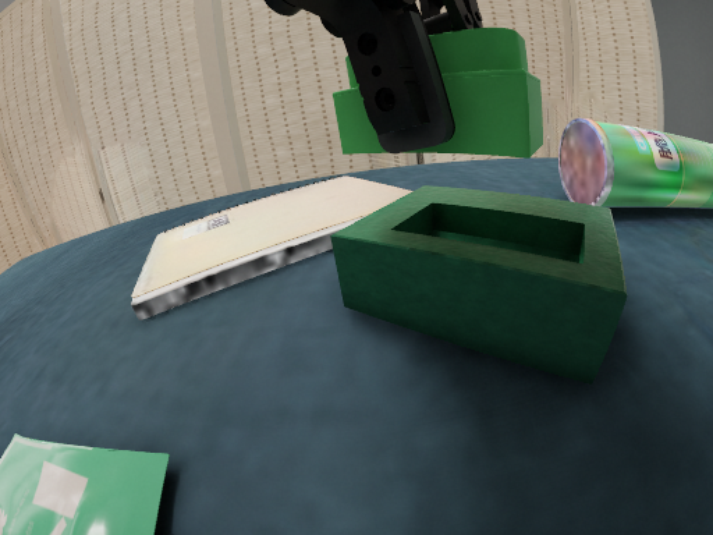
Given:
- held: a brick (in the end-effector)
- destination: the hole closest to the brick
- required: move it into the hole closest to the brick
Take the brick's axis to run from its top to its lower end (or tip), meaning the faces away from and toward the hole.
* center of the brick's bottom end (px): (443, 145)
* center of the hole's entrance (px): (493, 225)
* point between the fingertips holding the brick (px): (441, 120)
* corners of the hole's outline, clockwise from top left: (389, 229), (432, 202), (584, 223), (583, 264)
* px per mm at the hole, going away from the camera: 1.0
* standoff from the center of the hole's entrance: 28.7 mm
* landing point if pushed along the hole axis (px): (447, 224)
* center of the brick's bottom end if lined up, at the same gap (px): (493, 144)
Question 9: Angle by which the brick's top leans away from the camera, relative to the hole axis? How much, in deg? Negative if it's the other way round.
-1
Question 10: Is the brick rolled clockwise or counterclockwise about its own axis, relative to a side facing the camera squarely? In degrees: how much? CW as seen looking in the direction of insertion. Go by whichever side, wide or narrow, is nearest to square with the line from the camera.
clockwise, 25°
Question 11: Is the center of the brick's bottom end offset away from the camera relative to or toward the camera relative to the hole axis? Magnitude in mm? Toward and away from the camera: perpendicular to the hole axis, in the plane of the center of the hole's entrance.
away, 0.3 mm
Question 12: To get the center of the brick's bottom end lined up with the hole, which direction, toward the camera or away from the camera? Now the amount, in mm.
toward, 0.3 mm
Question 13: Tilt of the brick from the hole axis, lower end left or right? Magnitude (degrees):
0°
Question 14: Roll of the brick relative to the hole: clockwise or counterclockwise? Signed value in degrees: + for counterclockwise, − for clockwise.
-1
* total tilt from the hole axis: 1°
